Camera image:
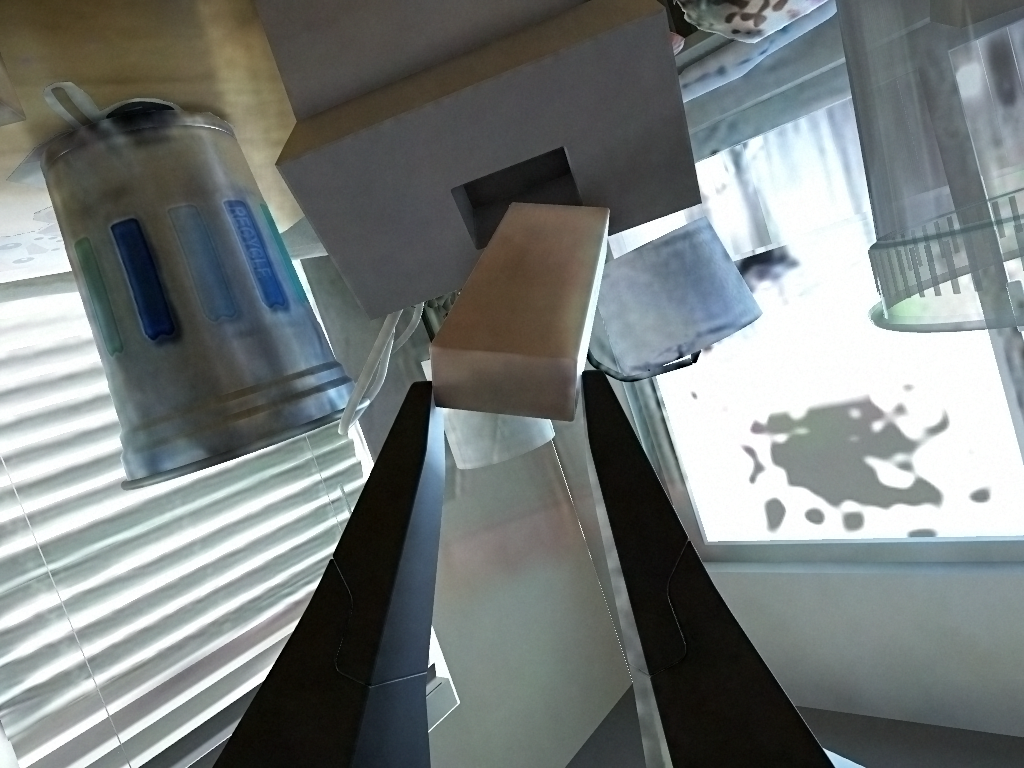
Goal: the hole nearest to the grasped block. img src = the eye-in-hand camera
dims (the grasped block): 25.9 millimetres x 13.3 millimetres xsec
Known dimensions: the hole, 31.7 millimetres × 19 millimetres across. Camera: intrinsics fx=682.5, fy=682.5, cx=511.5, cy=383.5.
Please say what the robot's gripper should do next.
Swing the grasped block's rear end 14° to the right and 9° further from the camera, pivoting on its leading end. Twist it 19° anticlockwise, as seen from its rear end. Move the grasped block 8.4 mm to the left and 8.8 mm nearer to the camera. Then guide it straight in.
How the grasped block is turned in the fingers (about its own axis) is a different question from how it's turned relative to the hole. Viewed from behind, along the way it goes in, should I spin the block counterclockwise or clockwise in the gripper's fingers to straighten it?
counterclockwise
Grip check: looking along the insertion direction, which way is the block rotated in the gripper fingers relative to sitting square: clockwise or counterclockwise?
Clockwise
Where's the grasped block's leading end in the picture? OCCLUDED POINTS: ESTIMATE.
(559, 228)
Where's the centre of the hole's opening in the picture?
(519, 200)
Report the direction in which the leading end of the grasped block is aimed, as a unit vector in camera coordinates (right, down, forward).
[0.19, -0.55, 0.82]
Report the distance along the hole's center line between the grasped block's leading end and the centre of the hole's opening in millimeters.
4.4 mm
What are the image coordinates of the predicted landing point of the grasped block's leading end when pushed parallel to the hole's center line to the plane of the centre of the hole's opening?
(557, 221)
